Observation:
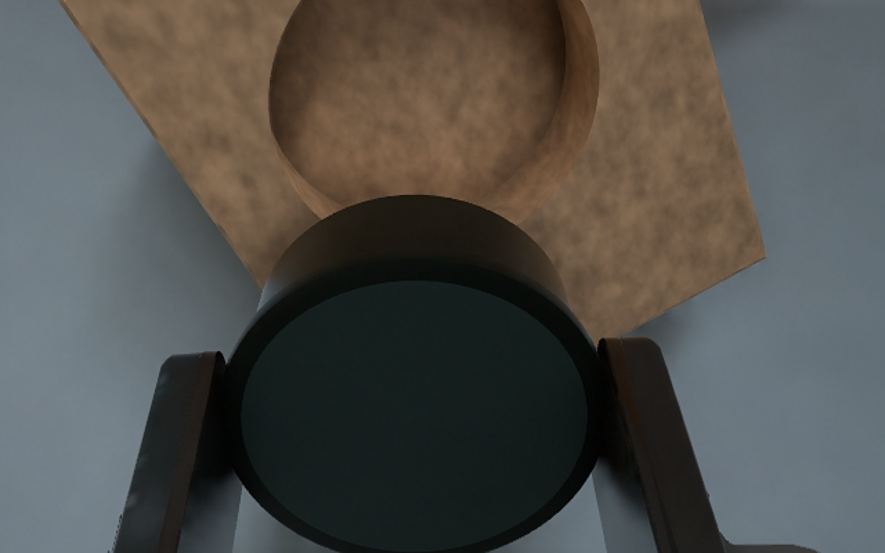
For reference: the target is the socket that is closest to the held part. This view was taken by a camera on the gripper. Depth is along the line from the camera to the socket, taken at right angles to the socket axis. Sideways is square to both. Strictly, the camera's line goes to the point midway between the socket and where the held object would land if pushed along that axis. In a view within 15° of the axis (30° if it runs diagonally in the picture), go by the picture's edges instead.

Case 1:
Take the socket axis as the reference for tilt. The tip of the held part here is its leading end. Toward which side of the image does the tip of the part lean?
Right
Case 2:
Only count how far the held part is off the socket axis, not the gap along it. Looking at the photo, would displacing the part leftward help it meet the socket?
No
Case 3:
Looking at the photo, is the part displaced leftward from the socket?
Yes
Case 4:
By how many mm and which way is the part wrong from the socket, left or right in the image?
18.5 mm left
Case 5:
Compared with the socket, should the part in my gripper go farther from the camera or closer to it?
It should go closer to the camera.
